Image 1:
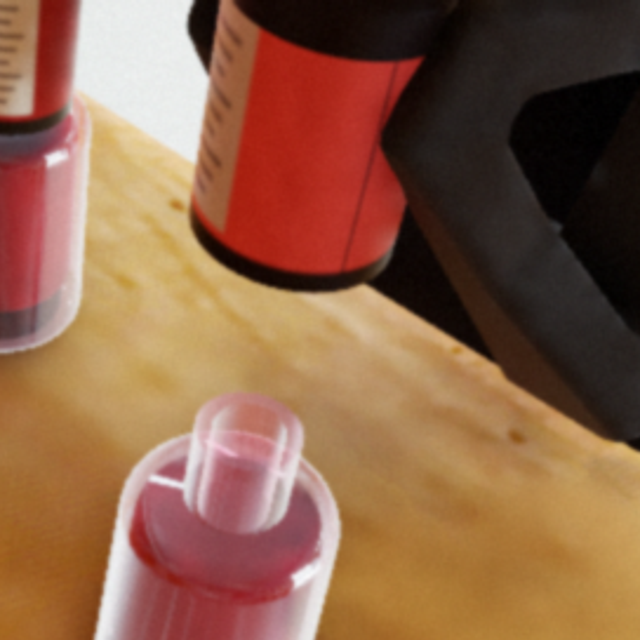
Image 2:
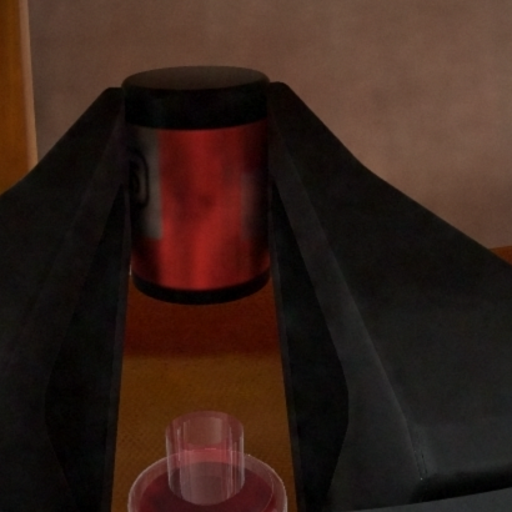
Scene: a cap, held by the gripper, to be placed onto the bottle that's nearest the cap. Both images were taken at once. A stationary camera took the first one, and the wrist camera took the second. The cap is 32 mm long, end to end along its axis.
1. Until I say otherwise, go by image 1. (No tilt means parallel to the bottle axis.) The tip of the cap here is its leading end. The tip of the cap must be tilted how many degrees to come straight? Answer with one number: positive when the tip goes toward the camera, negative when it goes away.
-2°

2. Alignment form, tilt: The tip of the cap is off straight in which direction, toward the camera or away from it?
The tip is off straight by 2° toward the camera.
